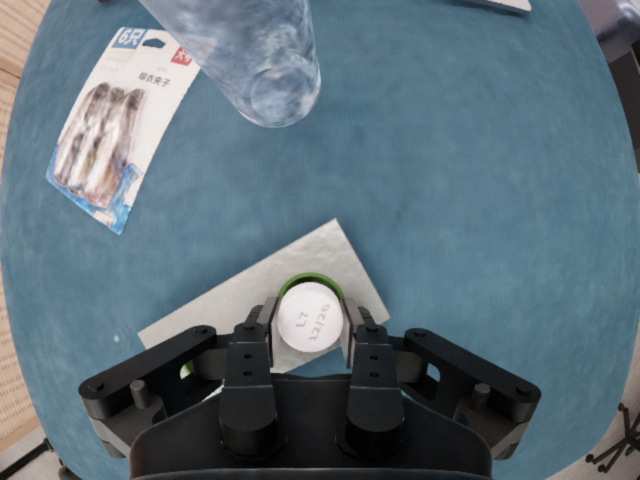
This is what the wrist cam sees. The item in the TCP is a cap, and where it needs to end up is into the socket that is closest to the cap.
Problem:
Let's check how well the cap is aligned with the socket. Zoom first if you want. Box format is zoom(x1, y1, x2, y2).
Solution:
zoom(260, 230, 390, 360)
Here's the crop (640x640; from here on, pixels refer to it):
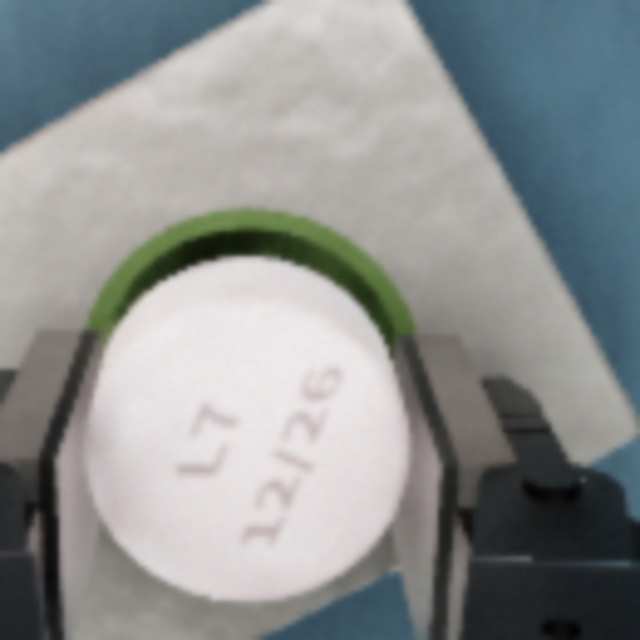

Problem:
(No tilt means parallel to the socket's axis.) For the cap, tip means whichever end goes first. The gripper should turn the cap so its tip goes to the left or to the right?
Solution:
So the tip goes to the right.

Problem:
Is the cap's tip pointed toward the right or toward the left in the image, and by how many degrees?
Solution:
Toward the left, 4°

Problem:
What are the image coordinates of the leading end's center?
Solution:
(246, 401)

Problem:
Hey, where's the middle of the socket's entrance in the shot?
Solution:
(249, 379)

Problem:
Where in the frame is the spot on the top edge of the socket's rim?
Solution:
(249, 228)

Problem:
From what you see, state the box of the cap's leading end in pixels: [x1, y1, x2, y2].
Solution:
[98, 256, 395, 537]

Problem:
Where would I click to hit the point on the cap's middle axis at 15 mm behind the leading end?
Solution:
(248, 448)

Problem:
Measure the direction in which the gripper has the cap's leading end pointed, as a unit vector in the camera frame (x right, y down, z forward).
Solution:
[-0.05, -0.06, 1.00]

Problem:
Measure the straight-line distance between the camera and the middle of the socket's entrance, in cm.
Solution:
16.3 cm

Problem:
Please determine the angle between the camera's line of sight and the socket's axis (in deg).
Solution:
14°

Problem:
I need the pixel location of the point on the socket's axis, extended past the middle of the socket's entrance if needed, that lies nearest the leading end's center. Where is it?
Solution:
(245, 398)

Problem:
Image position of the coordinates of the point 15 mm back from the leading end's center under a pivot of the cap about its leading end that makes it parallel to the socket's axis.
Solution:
(238, 440)

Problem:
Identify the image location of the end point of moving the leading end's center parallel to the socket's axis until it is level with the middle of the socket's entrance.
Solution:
(251, 382)

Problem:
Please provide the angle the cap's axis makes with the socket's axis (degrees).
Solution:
5°

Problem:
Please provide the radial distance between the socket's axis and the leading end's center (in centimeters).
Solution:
0.0 cm
